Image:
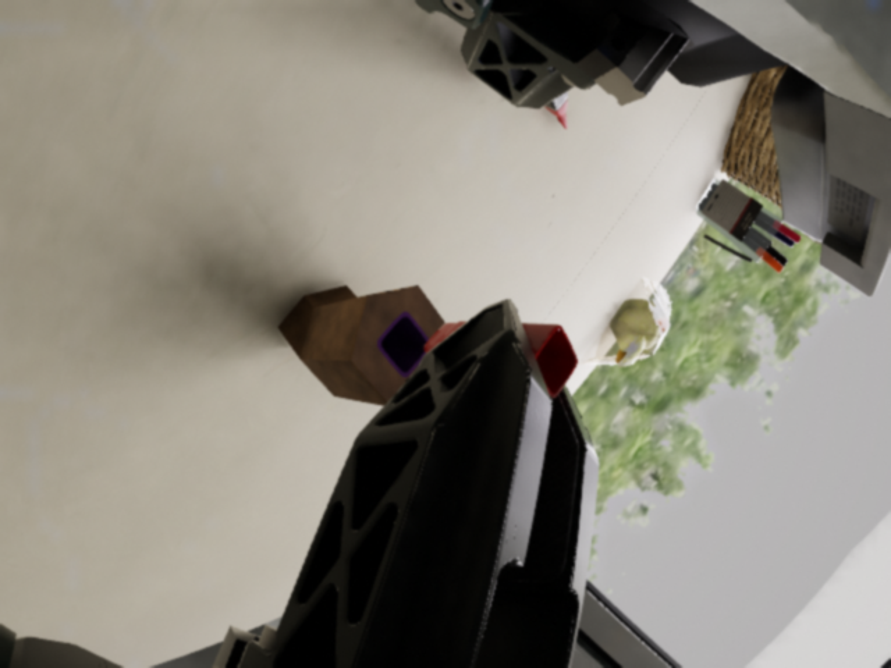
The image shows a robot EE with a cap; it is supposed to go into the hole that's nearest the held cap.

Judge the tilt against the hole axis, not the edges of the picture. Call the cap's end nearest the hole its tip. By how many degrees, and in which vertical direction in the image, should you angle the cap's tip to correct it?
5° down
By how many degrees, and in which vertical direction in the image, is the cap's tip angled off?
5° up
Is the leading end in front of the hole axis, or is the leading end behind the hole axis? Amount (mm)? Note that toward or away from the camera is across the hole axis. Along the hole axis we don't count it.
in front, 1.2 mm
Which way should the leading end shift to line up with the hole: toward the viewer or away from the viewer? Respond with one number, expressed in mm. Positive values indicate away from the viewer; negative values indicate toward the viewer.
+1.2
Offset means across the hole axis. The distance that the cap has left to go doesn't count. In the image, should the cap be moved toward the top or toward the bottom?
Top
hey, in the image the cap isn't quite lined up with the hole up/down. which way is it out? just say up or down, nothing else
down
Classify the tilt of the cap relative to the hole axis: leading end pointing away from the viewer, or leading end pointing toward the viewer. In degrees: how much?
away, 3°
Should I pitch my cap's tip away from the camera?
No.
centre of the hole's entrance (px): (405, 344)
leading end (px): (443, 348)
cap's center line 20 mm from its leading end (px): (500, 355)
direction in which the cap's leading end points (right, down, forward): [-0.60, -0.04, 0.80]
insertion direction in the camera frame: [-0.65, 0.04, 0.76]
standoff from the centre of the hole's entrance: 18.0 mm
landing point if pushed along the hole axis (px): (401, 349)
